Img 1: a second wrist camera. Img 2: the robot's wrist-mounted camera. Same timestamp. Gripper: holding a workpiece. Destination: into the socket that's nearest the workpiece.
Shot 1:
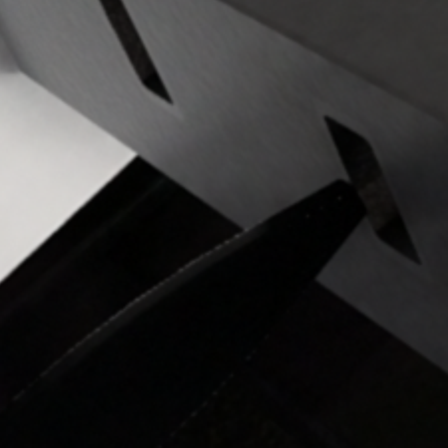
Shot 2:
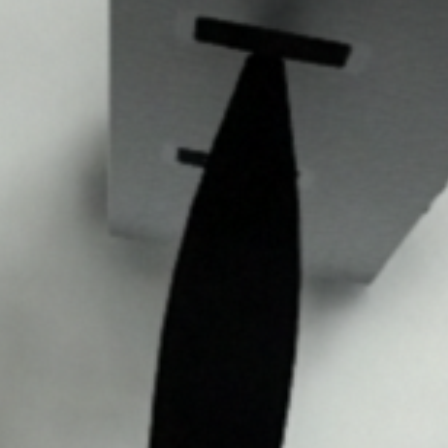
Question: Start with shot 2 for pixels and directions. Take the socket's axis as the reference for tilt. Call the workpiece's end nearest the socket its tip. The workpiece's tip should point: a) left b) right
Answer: b
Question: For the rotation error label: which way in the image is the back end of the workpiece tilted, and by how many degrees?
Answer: Right, 4°
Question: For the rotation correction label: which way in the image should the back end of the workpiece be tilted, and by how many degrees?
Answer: Left, 4°
